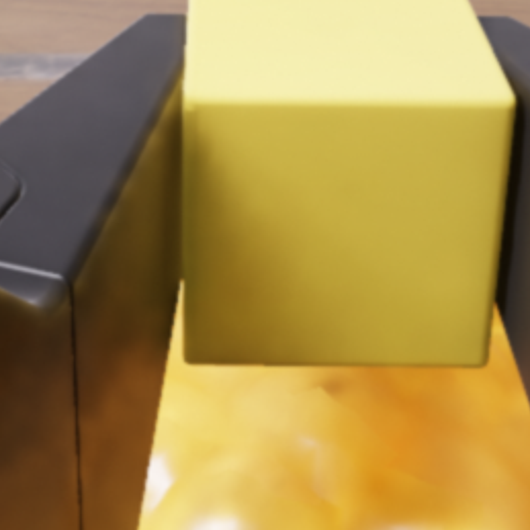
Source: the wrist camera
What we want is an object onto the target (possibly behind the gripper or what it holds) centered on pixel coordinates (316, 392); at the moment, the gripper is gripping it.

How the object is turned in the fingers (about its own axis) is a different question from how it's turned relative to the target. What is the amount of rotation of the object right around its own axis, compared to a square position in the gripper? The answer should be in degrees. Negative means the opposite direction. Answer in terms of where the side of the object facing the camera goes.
0

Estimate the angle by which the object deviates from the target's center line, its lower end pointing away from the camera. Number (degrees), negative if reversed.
-1

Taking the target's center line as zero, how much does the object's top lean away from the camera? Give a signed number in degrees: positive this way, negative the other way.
1

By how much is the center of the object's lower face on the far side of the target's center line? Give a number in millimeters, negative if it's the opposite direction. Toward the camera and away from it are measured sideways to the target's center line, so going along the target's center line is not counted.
-3.6

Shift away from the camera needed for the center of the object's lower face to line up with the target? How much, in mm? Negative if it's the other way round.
3.6

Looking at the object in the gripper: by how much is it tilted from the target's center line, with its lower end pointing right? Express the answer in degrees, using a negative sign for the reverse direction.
-5

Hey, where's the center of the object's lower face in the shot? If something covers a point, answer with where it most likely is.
(323, 276)

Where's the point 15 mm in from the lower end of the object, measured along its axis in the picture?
(330, 128)

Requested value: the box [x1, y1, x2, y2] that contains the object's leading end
[182, 198, 489, 372]

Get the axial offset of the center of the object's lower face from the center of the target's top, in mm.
16.4

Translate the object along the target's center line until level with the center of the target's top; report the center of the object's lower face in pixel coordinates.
(330, 419)

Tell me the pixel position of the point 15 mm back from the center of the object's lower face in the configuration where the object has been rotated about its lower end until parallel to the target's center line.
(316, 130)
